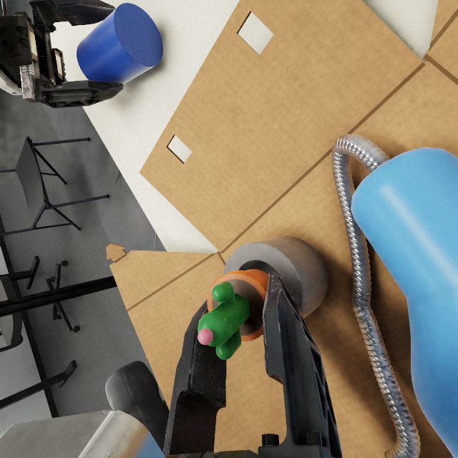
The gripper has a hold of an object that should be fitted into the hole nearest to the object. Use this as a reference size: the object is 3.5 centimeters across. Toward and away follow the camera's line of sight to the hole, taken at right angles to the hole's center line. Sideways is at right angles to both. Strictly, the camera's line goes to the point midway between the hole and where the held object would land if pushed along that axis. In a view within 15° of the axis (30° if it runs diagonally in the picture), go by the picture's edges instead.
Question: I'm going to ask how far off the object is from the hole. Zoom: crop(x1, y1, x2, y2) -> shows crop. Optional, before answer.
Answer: crop(110, 180, 330, 400)
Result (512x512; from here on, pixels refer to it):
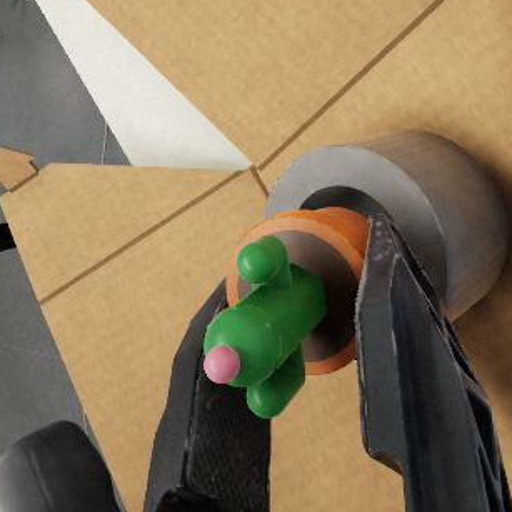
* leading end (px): (338, 258)
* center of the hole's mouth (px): (345, 254)
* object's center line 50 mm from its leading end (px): (255, 333)
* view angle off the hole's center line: 37°
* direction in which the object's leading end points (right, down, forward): [0.40, -0.07, 0.91]
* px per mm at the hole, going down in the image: 3.9
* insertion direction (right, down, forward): [0.63, -0.09, 0.77]
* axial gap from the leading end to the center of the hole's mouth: 4 mm
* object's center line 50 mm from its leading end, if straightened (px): (197, 325)
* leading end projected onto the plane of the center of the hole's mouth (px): (347, 254)
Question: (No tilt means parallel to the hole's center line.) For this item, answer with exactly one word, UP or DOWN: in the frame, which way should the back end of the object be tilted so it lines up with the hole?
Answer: UP
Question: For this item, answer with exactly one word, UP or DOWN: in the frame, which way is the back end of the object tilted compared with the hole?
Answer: DOWN
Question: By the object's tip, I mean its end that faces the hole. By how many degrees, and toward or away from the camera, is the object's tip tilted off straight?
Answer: 14 degrees, away from the camera.
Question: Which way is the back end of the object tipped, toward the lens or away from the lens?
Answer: Toward the lens
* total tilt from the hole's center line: 16°
